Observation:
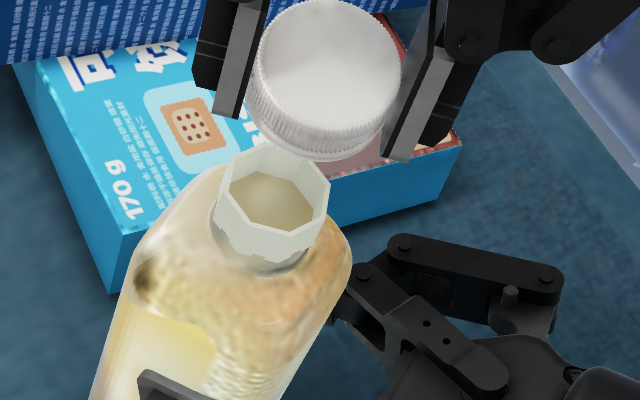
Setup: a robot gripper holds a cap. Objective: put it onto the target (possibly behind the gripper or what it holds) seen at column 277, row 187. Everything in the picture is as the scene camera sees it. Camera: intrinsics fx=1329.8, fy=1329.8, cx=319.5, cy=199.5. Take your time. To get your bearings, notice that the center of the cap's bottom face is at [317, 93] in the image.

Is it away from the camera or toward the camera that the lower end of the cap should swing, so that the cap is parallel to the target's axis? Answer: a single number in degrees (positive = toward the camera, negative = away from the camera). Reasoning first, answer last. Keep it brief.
If it were straight, the cap would be seen about 40° from end-on
It's seen about 27° from end-on
Its back end leans 40 - 27 = 13° toward the camera, so its lower end points away from the camera
Final answer: 13
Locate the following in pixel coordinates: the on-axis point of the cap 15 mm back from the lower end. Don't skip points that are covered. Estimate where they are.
[328, 67]
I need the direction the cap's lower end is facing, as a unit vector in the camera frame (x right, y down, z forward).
[-0.19, 0.34, 0.92]
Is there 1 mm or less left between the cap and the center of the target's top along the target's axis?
No
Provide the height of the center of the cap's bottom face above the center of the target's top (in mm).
43.2 mm
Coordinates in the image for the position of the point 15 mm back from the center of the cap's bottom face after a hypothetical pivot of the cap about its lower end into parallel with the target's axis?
[333, 56]
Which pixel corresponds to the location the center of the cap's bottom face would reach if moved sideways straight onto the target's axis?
[317, 94]
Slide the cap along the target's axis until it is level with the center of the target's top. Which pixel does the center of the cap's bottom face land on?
[276, 187]
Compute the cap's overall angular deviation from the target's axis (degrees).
14°
